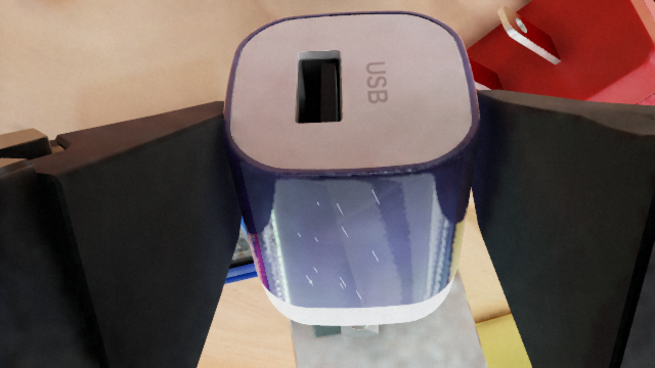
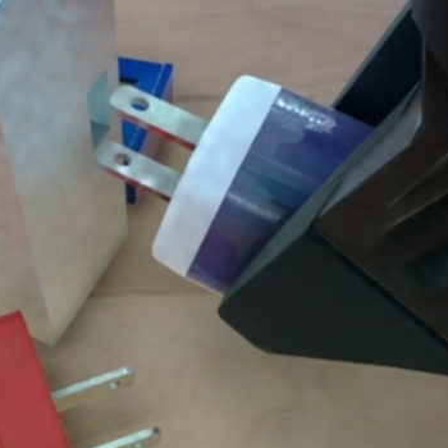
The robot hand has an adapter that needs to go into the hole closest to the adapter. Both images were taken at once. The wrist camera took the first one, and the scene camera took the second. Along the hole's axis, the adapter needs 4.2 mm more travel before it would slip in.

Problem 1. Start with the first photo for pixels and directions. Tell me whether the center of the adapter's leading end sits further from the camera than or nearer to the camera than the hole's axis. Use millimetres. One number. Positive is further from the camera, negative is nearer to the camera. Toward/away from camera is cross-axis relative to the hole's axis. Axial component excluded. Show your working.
The first photo: leading end at (359, 302), hole at (325, 296)
The second photo: leading end at (105, 124), hole at (99, 111)
Let g be the gap along the axis, d the offset away from the first photo's camera, and s the offset to the right in the first photo
s ≈ 6.1 mm
In the first photo it looks -0.7 mm out along the axis: 0.34 g + 0.94 d - 0.07 s = -0.7
In the second photo it looks 1.5 mm out along the axis: 0.92 g + 0.21 d - 0.33 s = 1.5
Solving: g = 4.2 mm, d = -1.8 mm
Answer: -1.8

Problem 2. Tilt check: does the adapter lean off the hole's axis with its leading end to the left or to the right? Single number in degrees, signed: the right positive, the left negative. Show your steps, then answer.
Leading end at (359, 302)
50 mm back along its center line: (349, 89)
If it were straight, that would be at (386, 151)
The difference has a component of 44.5 px to the left
At about 8.57 px/mm, that's 44.5 / 8.57 = 5.2 mm
Its back end leans asin(5.2 / 50) = 6° that way, so its leading end points to the right
Answer: 6

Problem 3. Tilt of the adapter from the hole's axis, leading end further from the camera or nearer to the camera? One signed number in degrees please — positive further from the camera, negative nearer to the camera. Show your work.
Leading end at (359, 302)
50 mm back along its center line: (349, 89)
If it were straight, that would be at (386, 151)
The difference has a component of 63.6 px further from the camera
At about 7.01 px/mm, that's 63.6 / 7.01 = 9.1 mm
Its back end leans asin(9.1 / 50) = 10° that way, so its leading end points nearer to the camera
Answer: -10

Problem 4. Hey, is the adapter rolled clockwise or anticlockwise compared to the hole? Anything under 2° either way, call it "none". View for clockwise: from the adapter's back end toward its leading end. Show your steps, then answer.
Across its leading end, its midline runs from (341, 302) to (376, 301)
Matched to the hole, that would run from (342, 305) to (375, 298)
So it's rolled about 10° clockwise
Answer: clockwise

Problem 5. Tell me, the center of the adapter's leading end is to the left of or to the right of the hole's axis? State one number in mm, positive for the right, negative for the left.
6.1

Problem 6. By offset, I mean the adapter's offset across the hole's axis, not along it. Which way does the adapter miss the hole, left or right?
right
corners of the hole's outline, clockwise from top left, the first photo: (301, 262), (336, 257), (352, 331), (314, 338)
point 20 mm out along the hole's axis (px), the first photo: (328, 252)
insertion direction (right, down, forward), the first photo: [-0.02, 0.49, 0.87]
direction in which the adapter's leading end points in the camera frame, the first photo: [0.06, 0.65, 0.76]
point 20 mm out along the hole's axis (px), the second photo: (203, 147)
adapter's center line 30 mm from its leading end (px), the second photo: (268, 201)
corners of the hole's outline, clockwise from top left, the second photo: (107, 67), (111, 127), (93, 152), (86, 93)
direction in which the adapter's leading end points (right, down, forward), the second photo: [-0.88, -0.45, 0.16]
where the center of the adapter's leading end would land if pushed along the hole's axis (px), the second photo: (83, 116)
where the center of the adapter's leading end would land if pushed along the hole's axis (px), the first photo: (357, 309)
